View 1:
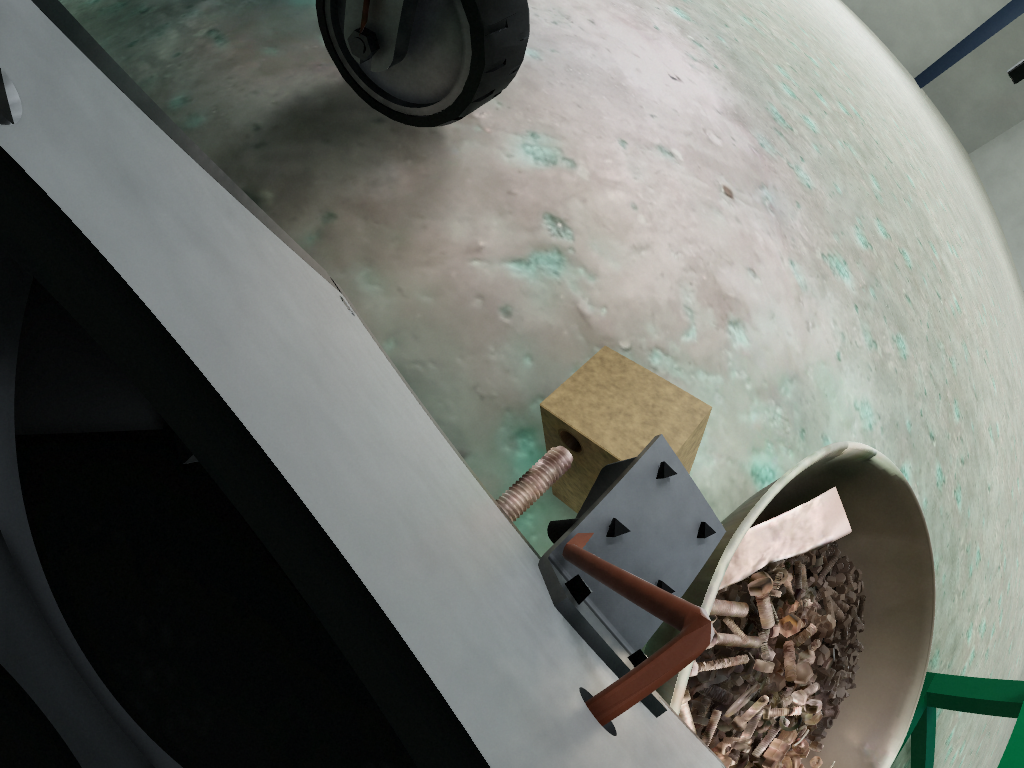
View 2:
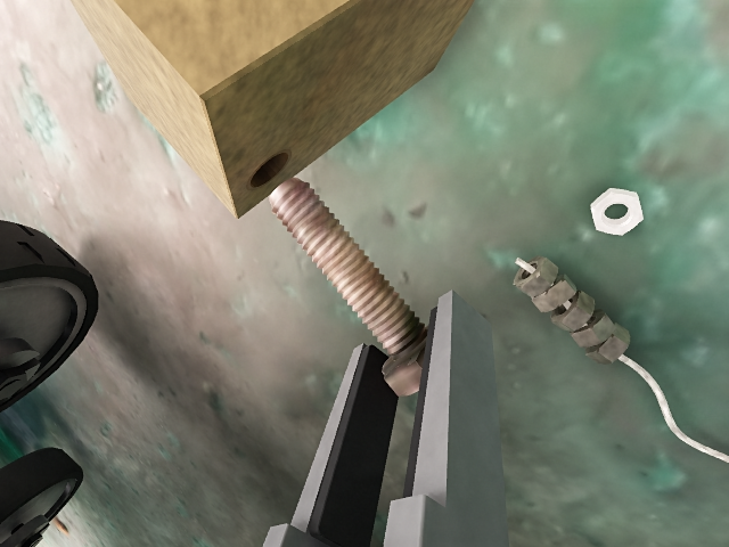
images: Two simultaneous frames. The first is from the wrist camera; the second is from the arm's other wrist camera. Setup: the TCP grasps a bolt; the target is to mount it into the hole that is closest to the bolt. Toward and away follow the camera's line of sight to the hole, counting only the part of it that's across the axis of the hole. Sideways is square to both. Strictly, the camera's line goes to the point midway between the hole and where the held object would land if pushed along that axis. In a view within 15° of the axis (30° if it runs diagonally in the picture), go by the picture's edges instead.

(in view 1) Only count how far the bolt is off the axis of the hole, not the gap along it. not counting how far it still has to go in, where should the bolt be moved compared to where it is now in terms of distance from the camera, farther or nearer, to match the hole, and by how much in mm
farther, 2 mm
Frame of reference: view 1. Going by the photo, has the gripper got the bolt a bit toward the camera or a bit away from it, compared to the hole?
A bit toward the camera, 2 mm.
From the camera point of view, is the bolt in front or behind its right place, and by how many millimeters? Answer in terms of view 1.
In front, 2 mm
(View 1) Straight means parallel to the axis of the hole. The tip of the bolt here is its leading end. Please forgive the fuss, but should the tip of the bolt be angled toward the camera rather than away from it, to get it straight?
Yes
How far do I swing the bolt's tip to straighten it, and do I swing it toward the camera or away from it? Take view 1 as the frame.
3°, toward the camera
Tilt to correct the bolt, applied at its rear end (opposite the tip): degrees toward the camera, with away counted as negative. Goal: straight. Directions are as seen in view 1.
-3°
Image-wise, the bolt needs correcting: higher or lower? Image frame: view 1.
Higher
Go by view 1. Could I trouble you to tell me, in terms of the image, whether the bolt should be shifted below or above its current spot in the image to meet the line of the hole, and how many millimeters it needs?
Above, 2 mm
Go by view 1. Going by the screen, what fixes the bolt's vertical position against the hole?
Bring it higher
